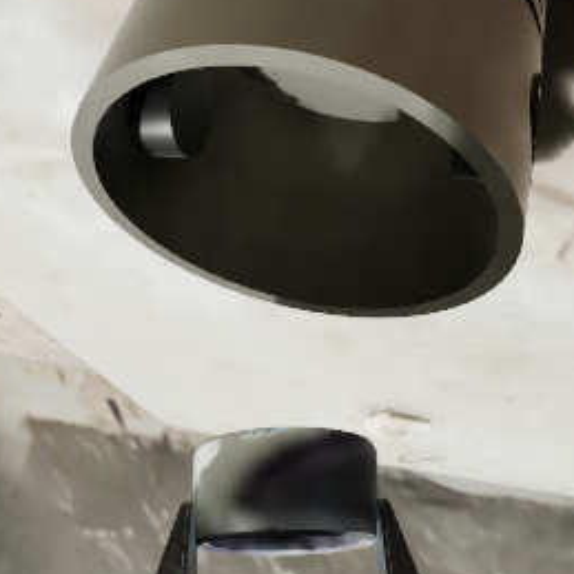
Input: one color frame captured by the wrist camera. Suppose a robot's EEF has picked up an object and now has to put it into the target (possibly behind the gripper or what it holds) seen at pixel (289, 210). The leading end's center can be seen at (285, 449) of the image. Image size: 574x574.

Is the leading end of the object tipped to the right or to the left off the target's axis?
Left
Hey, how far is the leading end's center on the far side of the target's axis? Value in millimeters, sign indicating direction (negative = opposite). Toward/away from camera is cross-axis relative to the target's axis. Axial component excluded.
34
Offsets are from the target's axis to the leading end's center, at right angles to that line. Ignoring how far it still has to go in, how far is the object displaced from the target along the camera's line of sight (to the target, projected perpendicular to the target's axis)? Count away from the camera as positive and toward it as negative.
+34 mm
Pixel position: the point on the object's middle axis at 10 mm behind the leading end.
(286, 510)
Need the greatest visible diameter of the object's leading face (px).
182
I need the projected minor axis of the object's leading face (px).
44
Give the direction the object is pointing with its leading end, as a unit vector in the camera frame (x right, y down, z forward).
[-0.02, -0.96, 0.29]
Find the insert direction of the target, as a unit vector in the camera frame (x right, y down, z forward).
[0.24, -0.93, 0.29]
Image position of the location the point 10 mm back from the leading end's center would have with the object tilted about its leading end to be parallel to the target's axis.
(270, 508)
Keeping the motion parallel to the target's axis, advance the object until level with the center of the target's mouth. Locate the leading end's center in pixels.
(318, 323)
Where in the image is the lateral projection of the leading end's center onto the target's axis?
(243, 370)
